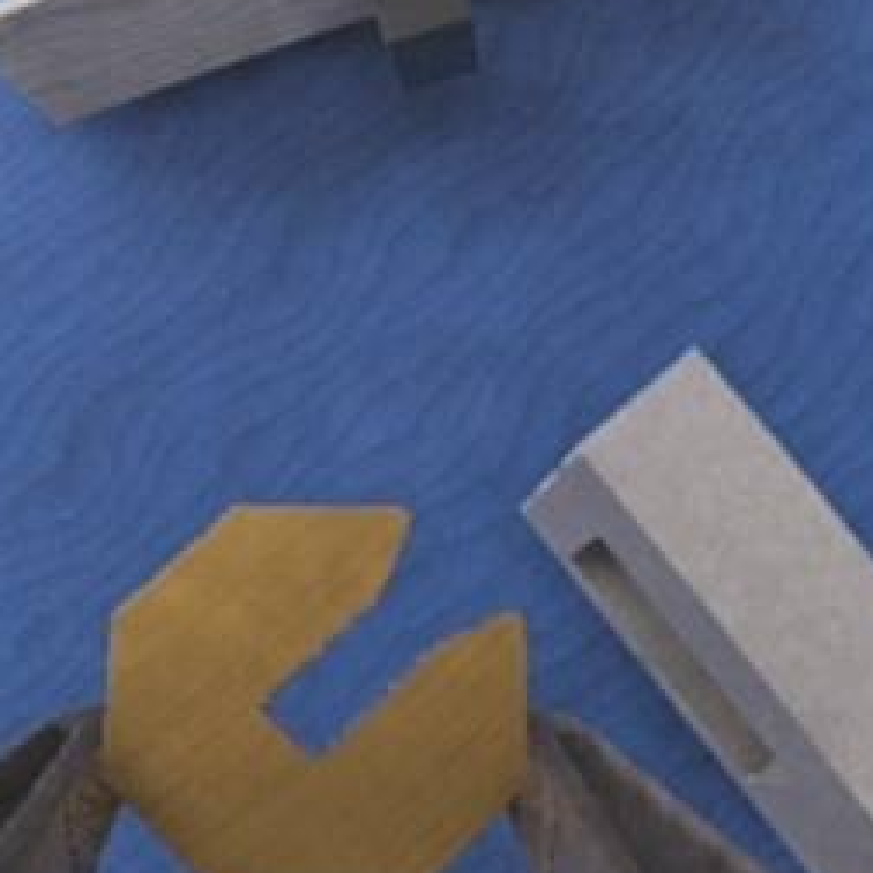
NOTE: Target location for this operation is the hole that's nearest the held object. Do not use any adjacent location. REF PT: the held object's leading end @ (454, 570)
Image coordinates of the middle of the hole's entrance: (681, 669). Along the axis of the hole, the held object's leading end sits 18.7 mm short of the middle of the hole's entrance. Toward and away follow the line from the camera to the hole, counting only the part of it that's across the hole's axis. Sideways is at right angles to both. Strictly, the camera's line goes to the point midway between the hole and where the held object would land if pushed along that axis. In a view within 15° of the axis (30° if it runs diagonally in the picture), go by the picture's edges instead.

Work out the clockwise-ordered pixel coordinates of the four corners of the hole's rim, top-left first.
(568, 555), (599, 535), (799, 787), (748, 781)
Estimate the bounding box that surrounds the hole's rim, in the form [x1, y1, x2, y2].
[568, 535, 799, 787]
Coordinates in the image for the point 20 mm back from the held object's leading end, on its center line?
(329, 693)
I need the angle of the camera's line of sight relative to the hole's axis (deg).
72
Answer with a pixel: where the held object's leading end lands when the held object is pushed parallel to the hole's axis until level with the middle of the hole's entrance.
(575, 476)
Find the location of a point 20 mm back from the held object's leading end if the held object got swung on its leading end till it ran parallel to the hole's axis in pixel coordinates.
(310, 671)
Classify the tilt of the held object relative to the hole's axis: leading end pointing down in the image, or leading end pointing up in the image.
up
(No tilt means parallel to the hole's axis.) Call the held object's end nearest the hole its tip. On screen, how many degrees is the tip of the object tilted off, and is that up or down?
10°, up
